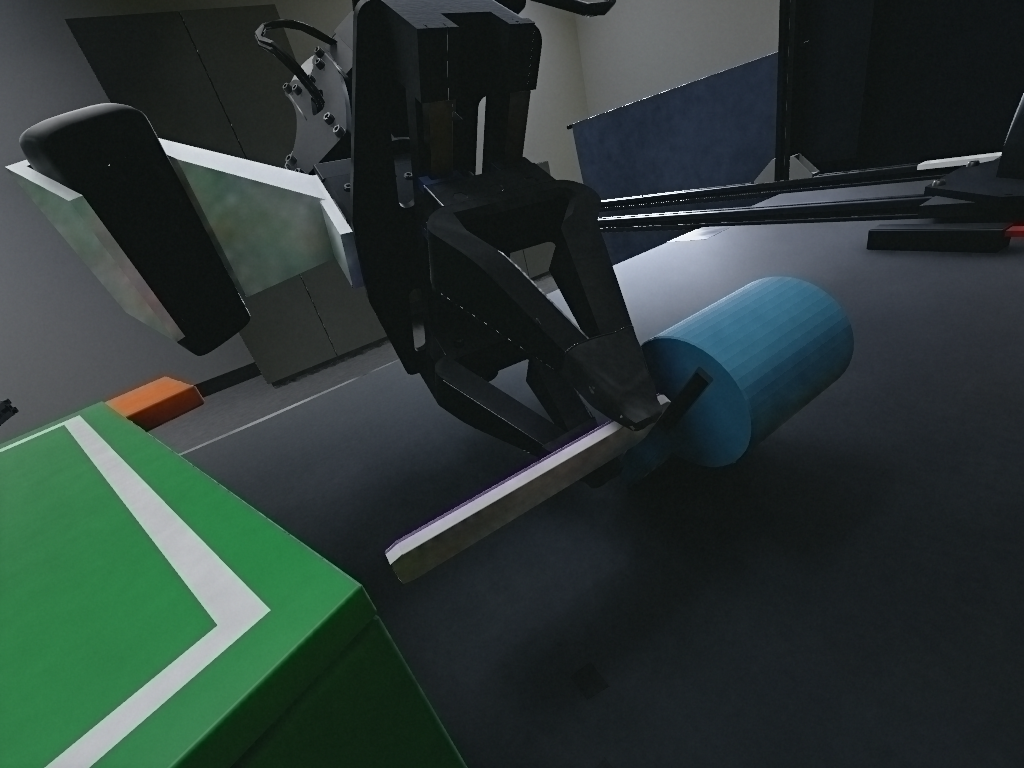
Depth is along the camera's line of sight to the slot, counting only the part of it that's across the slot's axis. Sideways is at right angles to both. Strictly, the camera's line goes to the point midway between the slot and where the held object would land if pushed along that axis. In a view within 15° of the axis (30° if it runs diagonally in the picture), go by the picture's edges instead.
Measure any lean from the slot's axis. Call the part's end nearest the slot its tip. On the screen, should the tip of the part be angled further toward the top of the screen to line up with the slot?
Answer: Yes
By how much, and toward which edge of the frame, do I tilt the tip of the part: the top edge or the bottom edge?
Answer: 2.6° toward the top edge
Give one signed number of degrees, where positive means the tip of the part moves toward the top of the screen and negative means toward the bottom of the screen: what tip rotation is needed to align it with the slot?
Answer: 2.6
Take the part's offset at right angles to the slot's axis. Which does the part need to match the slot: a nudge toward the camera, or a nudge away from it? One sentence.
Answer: It needs a nudge toward the camera.
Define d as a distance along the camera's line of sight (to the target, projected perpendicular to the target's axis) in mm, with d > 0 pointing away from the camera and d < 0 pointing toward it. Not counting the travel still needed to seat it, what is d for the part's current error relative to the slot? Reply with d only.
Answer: 5
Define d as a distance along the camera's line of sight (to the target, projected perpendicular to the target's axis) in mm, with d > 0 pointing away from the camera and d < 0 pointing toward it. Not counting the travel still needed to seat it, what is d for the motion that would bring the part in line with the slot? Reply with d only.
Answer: -5
